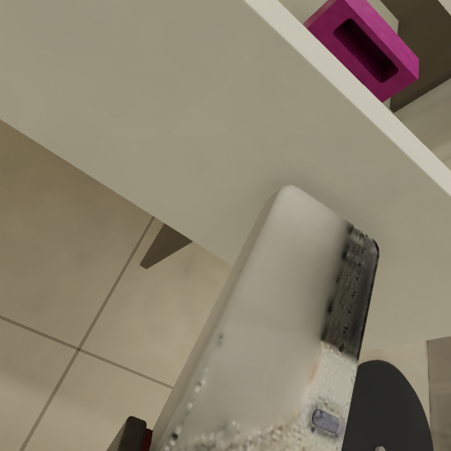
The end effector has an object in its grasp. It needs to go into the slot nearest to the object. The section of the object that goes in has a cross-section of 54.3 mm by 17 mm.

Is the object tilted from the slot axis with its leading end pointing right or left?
right
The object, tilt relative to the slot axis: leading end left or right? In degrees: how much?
right, 4°
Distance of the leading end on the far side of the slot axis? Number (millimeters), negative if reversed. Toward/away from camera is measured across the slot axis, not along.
-1
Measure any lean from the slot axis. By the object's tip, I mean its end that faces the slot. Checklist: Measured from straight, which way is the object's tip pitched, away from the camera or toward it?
The tip is pitched 5° toward the camera.
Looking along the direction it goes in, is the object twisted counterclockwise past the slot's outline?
Yes.
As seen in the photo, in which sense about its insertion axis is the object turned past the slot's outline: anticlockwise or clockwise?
anticlockwise
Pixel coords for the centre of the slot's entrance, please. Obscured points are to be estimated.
(366, 52)
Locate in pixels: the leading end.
(326, 216)
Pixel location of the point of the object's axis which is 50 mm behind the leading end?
(288, 330)
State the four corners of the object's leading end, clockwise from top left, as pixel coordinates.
(274, 194), (291, 180), (379, 238), (357, 248)
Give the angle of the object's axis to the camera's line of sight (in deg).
58°
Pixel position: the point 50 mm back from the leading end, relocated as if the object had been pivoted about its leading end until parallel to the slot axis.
(299, 328)
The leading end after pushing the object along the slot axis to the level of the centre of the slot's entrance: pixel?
(367, 51)
